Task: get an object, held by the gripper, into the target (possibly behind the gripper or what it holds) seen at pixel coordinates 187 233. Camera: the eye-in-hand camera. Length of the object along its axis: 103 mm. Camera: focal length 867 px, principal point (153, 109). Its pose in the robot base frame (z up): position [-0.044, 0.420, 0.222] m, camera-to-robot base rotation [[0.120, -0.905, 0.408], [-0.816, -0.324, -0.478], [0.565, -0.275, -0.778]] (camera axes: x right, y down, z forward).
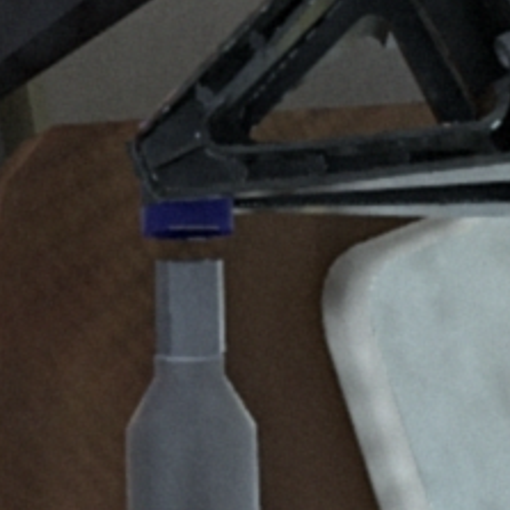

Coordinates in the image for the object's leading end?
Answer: (188, 260)
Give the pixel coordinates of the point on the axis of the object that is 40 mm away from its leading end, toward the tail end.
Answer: (194, 464)
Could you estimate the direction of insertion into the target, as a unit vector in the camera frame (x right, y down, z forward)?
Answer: [-0.02, -0.96, 0.28]
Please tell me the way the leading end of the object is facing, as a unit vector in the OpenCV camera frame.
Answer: [-0.02, -0.99, 0.12]
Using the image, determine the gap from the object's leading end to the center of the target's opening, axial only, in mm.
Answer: 4 mm
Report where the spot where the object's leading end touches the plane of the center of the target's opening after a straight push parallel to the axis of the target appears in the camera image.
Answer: (188, 240)
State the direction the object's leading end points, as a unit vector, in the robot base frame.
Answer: [0.94, 0.28, 0.17]
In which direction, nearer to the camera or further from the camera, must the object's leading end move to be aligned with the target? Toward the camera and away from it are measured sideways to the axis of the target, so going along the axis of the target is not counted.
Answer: nearer
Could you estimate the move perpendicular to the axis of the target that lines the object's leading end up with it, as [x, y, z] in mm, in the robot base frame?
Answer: [-1.5, 5.9, 7.9]
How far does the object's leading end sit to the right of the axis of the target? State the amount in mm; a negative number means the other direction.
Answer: 0
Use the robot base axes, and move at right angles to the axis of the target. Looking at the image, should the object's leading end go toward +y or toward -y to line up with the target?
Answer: +y
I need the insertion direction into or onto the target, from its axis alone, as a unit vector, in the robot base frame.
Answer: [0.98, 0.19, 0.04]
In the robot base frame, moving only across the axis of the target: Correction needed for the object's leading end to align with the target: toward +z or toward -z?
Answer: +z
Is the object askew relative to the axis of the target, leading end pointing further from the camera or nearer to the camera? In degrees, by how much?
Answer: nearer, 9°
